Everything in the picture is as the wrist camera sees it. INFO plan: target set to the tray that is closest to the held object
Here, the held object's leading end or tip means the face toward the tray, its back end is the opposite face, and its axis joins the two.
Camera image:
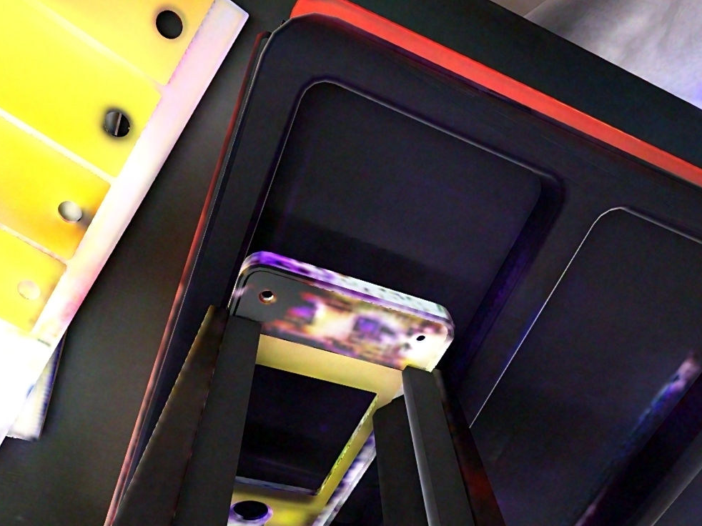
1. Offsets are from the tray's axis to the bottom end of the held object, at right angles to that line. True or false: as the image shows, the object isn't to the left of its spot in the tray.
False
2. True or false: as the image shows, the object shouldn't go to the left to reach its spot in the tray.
True
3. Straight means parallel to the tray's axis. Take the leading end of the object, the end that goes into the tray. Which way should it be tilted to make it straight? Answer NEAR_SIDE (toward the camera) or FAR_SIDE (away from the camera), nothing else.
FAR_SIDE
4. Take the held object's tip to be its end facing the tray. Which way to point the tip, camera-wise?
Away from the camera.
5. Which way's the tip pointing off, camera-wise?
Toward the camera.
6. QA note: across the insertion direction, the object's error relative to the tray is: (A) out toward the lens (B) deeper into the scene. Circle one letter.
B
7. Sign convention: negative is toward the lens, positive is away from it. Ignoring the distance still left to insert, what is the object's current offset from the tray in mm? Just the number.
11
